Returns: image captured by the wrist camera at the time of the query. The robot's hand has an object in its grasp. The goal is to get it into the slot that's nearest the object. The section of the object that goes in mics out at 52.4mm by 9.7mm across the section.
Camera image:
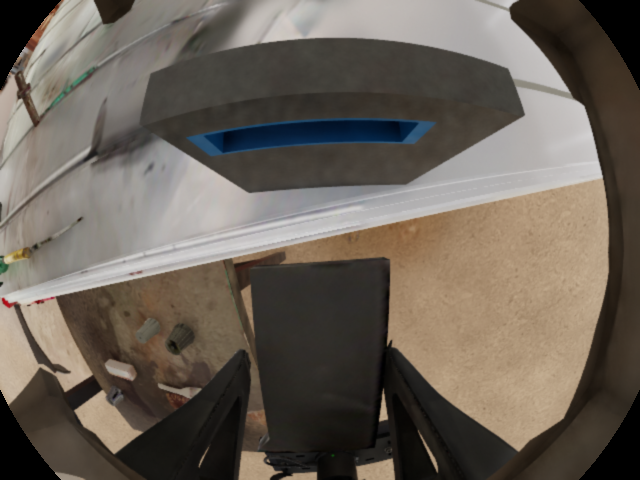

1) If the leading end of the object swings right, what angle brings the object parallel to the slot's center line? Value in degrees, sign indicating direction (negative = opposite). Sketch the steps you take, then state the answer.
Leading end at x=319, y=263
50 mm back along its center line: x=327, y=376
If it were straight, that would be at x=327, y=377
The difference has a component of 0.5 px right
At about 2.34 px/mm, that's 0.5 / 2.34 = 0.2 mm
Its back end leans asin(0.2 / 50) = 0° that way
Answer: 0
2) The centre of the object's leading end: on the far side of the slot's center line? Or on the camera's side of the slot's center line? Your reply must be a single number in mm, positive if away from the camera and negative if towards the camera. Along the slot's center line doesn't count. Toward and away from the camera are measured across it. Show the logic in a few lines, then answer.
Leading end at x=319, y=263, slot at x=311, y=133
Gap along the axis ≈ 38.8 mm
Pushed straight in, it lands at x=313, y=162
Its miss has a component of 28.6 px away from the camera
Scale that way ≈ 1.02 px/mm
Offset = 28.6 / 1.02 = 28.0 mm
Answer: 28.0
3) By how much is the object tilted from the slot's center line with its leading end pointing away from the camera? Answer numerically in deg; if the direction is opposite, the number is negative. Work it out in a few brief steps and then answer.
Leading end at x=319, y=263
50 mm back along its center line: x=327, y=376
If it were straight, that would be at x=327, y=377
The difference has a component of 1.2 px away from the camera
At about 1.21 px/mm, that's 1.2 / 1.21 = 1.0 mm
Its back end leans asin(1.0 / 50) = 1° that way, so its leading end points towards the camera
Answer: -1
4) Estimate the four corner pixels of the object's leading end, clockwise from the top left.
x=249, y=268, x=256, y=265, x=383, y=256, x=390, y=259
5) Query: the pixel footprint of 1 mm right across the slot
3.6
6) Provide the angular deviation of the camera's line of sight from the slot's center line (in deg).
66
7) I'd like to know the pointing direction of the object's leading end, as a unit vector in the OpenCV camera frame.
[-0.07, -1.00, -0.03]
